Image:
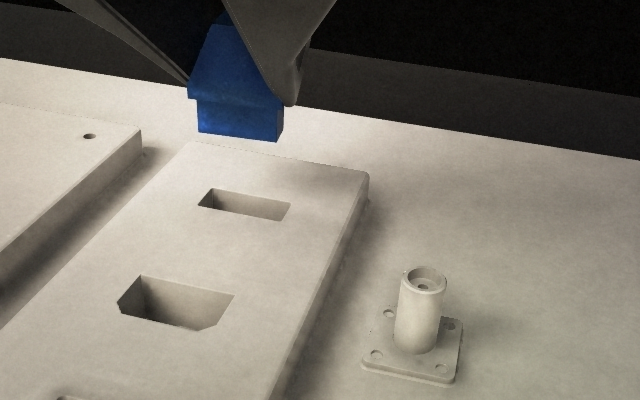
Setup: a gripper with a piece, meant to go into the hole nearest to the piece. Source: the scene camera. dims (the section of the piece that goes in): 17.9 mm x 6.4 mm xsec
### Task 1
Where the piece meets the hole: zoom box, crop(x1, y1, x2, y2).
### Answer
crop(50, 0, 360, 310)
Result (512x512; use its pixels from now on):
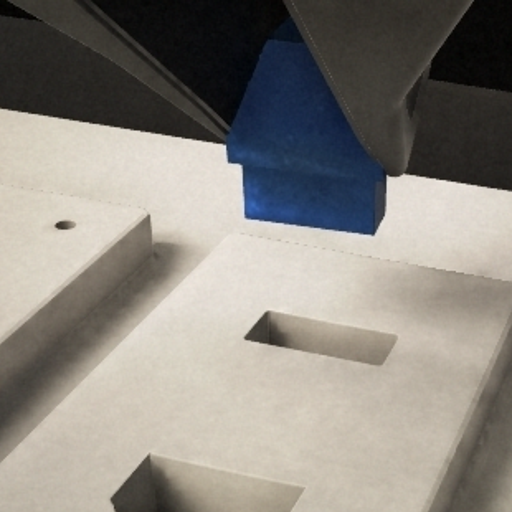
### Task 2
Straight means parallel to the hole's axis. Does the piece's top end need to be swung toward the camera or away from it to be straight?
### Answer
The top end needs to be swung away from the camera.
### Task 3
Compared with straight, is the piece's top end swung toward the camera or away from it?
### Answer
The top end is swung toward the camera.
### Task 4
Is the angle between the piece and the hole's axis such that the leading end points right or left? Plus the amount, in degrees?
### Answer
0 degrees
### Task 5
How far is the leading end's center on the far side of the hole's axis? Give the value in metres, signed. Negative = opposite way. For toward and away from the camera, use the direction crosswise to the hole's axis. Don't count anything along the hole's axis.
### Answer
0.0016
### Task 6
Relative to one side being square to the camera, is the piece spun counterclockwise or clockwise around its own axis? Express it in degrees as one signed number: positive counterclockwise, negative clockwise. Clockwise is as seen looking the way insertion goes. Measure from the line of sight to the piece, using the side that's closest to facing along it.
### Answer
-16
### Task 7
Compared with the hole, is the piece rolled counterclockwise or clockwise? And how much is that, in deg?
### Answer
5 degrees counterclockwise
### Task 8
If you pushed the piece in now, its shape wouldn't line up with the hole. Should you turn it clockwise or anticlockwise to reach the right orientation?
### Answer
Turn it clockwise.
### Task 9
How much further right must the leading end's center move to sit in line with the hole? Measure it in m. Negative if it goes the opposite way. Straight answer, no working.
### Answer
0.0006
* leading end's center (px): [315, 216]
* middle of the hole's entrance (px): [322, 336]
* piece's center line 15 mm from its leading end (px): [314, 112]
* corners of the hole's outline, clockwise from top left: [266, 309], [400, 334], [381, 365], [242, 338]
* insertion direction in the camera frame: [-0.05, 0.85, 0.53]
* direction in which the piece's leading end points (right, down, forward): [-0.05, 0.83, 0.56]
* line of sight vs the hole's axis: 58 degrees
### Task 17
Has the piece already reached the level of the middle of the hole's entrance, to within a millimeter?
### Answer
no
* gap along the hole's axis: 0.0181 m
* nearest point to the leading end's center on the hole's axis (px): [320, 221]
